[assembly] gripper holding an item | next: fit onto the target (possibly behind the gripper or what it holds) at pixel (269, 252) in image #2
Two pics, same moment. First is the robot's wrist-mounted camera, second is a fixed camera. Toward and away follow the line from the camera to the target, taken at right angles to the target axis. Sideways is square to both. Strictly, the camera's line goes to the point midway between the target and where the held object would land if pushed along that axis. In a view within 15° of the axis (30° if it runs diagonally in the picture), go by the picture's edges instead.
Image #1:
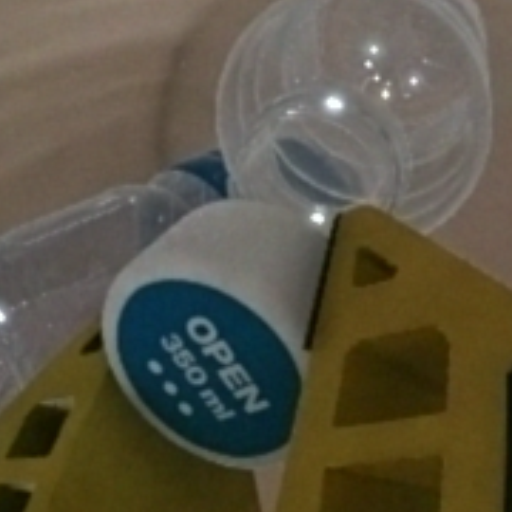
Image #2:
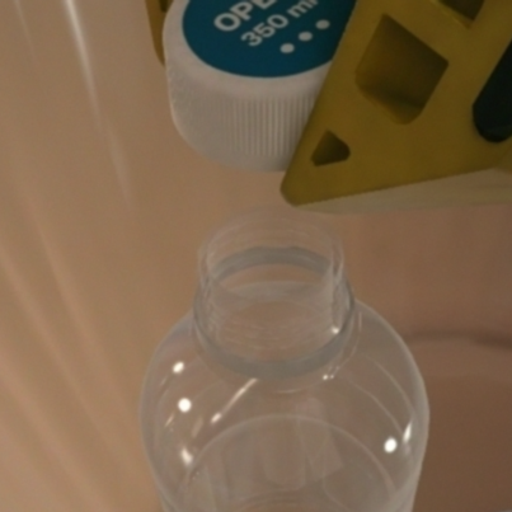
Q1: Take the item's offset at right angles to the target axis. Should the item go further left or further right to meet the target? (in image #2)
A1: left

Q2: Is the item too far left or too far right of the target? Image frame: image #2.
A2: right

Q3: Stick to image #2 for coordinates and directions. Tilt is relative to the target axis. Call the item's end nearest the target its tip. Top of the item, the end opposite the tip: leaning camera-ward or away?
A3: Camera-ward

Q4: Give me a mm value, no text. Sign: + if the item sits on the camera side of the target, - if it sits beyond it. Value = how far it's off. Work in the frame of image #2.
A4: -3

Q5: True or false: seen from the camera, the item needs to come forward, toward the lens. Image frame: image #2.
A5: True

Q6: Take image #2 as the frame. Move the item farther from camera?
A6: No

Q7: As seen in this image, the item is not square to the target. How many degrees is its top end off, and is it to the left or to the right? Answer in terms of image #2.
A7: 2 degrees, to the right

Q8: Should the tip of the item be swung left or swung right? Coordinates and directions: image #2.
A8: It should be swung right.
